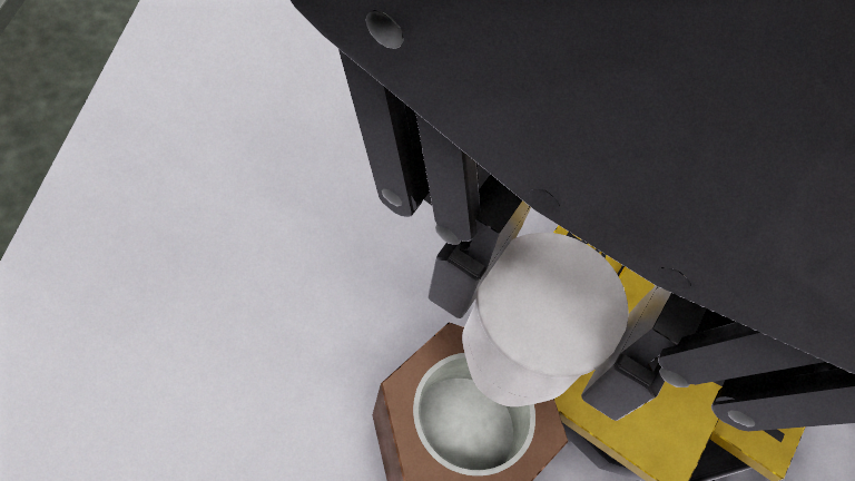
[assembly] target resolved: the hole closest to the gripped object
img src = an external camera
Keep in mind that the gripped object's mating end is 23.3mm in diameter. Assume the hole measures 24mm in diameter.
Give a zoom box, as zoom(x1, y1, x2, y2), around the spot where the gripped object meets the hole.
zoom(300, 161, 620, 481)
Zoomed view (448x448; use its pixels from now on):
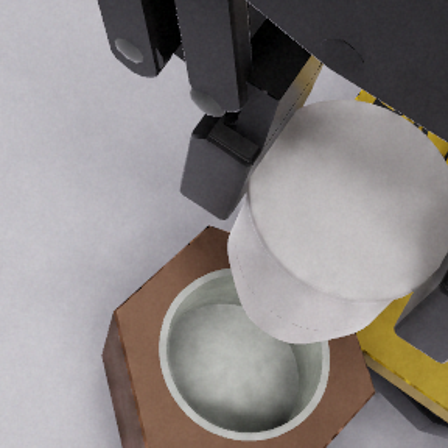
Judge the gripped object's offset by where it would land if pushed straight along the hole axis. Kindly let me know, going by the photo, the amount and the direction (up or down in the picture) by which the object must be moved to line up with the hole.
Down, 8.3 mm
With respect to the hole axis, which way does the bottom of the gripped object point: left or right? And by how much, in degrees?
Right, 1 deg
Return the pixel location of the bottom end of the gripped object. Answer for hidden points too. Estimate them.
(307, 264)
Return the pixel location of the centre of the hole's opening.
(245, 350)
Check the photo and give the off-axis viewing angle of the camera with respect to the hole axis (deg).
18 deg
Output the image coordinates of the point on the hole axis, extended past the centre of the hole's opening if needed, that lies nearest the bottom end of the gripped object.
(267, 320)
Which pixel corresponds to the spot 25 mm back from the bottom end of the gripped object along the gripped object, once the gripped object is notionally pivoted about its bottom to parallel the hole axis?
(357, 196)
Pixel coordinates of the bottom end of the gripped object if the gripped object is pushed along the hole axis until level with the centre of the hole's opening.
(281, 298)
